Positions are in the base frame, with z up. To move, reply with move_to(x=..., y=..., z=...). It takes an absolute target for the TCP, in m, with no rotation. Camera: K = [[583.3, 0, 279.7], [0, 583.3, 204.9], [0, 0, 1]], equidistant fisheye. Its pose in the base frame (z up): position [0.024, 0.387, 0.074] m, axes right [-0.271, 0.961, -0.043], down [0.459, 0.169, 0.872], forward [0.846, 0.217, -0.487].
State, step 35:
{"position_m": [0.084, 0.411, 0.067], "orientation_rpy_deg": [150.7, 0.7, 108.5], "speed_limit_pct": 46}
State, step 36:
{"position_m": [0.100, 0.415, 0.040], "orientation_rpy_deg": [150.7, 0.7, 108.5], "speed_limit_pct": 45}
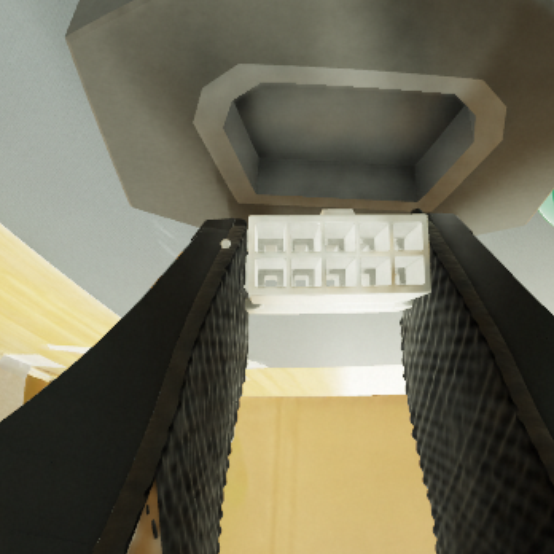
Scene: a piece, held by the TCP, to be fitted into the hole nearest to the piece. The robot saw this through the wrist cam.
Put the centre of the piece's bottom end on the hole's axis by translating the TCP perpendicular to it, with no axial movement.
move_to(x=0.094, y=0.415, z=0.040)

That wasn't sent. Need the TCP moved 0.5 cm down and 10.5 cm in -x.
move_to(x=-0.005, y=0.415, z=0.035)
